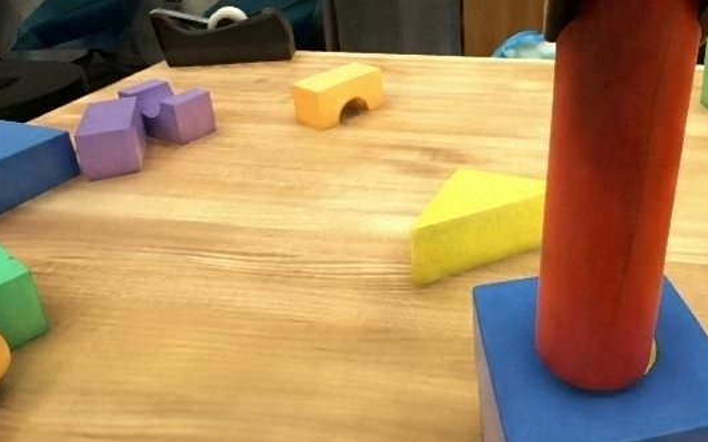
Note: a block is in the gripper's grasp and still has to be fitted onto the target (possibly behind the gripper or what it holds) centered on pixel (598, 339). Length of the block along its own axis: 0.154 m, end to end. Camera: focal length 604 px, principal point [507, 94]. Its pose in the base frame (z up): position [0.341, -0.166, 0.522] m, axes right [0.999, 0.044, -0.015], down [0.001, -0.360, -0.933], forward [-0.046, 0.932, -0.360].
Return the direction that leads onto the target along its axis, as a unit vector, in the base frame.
[0.00, 0.00, -1.00]
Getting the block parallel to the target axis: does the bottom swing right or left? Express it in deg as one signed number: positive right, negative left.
3.2
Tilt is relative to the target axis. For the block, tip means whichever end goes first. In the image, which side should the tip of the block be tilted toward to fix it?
Right
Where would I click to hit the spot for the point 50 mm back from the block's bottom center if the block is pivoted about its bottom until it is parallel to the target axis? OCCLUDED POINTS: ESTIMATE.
[597, 213]
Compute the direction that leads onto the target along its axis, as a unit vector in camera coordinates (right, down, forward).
[0.02, 0.93, 0.36]
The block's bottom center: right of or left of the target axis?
left
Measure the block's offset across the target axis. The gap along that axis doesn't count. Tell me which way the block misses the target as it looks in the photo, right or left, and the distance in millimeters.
Left, 2.0 millimeters
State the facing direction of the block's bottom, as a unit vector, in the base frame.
[-0.05, 0.03, -1.00]
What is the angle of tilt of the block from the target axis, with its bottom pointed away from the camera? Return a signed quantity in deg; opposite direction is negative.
1.5
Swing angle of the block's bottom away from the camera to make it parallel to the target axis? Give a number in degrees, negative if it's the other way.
-1.5
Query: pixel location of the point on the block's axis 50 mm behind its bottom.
[607, 216]
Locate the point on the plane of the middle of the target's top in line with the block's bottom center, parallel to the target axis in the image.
[591, 351]
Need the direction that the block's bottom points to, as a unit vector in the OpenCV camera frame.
[-0.04, 0.92, 0.39]
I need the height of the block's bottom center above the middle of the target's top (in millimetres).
2.7 mm
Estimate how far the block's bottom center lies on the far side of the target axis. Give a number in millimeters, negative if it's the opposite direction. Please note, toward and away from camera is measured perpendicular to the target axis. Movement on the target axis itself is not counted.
-5.8
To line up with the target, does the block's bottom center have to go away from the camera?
yes
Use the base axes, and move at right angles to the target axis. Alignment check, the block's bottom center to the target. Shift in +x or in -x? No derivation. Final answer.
+x
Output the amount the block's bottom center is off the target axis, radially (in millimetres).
6.1 mm
